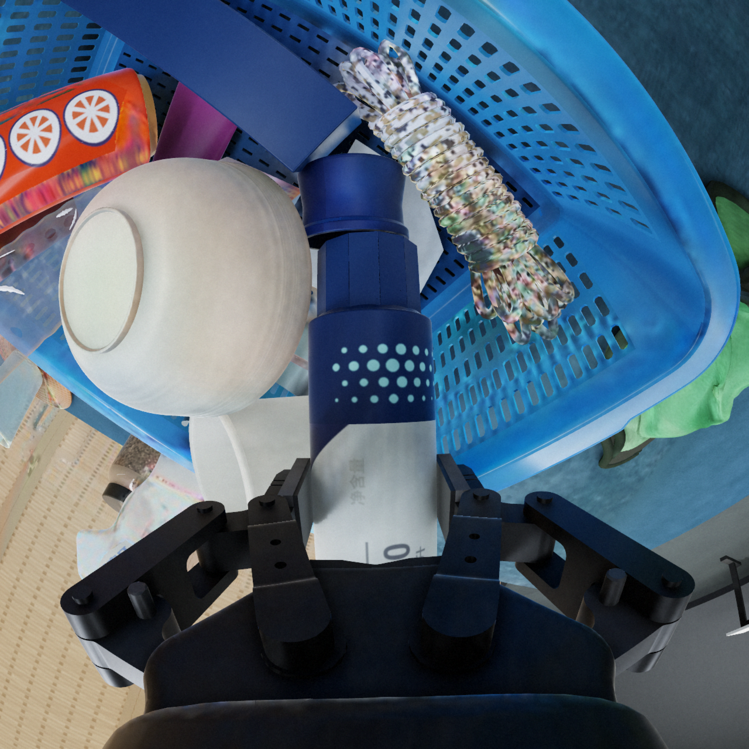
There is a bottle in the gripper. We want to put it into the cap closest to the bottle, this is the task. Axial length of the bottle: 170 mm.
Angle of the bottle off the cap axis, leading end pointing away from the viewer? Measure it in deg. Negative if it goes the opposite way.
13.9

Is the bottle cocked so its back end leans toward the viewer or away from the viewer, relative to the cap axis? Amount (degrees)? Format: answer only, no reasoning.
Toward, 13.9°

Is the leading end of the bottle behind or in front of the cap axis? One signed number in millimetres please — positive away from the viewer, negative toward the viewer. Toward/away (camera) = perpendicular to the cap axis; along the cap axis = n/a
-4.3

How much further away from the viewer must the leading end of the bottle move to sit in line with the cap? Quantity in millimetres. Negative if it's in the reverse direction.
4.3

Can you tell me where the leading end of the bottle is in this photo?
(367, 252)

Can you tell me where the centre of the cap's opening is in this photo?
(353, 241)

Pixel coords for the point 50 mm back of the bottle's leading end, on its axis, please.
(370, 372)

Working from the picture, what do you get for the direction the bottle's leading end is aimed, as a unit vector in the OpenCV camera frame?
[-0.03, -1.00, 0.09]

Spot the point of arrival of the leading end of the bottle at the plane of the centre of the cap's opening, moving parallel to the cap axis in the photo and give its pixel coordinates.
(367, 239)

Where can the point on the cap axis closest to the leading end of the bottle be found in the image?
(353, 255)
